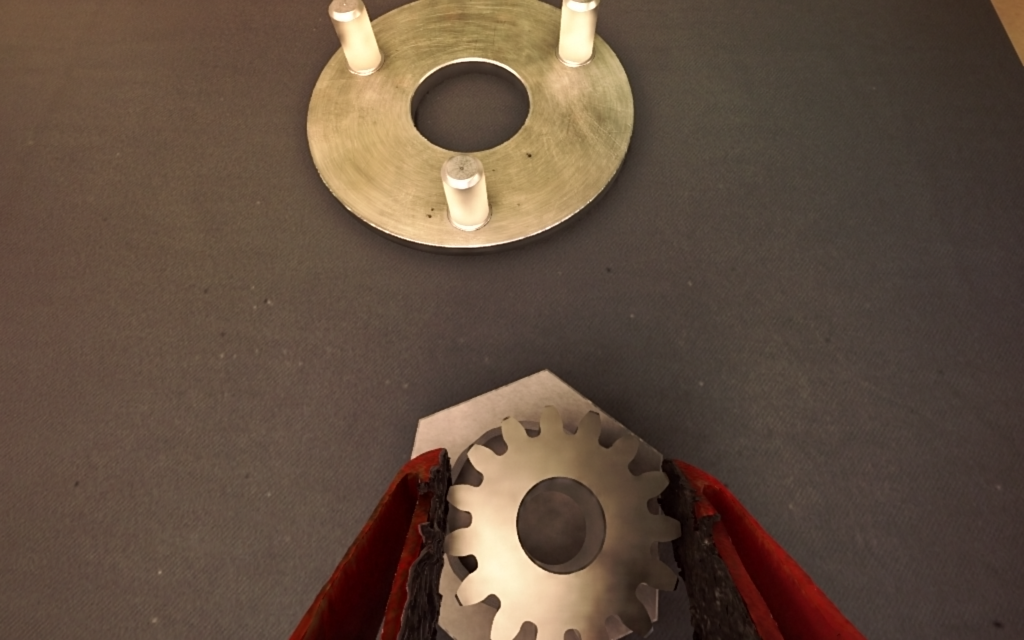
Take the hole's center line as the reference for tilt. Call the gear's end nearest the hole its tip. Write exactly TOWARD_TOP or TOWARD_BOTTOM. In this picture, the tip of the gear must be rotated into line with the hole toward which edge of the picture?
TOWARD_TOP
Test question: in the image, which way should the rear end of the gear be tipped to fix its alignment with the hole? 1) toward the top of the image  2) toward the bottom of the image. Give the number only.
2
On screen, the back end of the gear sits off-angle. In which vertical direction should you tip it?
Down
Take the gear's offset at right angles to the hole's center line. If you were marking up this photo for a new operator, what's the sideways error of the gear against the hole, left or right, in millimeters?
Right, 4.9 mm
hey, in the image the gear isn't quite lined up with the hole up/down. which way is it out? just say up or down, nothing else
down
